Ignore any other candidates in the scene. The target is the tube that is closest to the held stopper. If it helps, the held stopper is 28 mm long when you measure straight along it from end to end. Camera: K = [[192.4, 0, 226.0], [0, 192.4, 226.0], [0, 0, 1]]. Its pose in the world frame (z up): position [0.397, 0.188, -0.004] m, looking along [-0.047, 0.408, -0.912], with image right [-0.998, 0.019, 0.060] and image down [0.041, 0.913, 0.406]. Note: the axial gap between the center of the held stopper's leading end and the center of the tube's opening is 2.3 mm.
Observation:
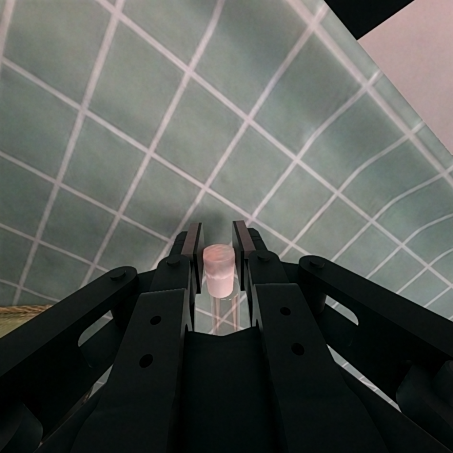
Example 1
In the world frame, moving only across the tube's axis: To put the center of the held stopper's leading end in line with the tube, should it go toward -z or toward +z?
-z

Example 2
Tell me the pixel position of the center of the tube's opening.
(225, 288)

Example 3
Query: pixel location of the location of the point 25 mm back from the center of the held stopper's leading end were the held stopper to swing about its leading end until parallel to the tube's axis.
(219, 256)

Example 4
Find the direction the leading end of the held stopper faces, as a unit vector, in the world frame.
[0.00, 1.00, 0.00]

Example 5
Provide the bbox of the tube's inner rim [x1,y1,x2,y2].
[211, 279, 238, 298]

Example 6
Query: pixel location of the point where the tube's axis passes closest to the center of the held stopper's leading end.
(225, 285)

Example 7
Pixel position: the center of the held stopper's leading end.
(220, 289)

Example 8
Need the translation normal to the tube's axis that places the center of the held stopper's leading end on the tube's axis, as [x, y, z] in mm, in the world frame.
[-3.1, 0.0, -3.1]

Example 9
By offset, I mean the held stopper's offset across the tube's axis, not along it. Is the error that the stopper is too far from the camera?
No

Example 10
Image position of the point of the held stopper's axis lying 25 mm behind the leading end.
(219, 256)

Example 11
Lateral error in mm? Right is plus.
-3 mm

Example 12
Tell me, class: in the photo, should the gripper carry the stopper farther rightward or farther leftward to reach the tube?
It should carry it farther rightward.

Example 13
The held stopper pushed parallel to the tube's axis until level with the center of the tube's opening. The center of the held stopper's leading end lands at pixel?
(220, 292)
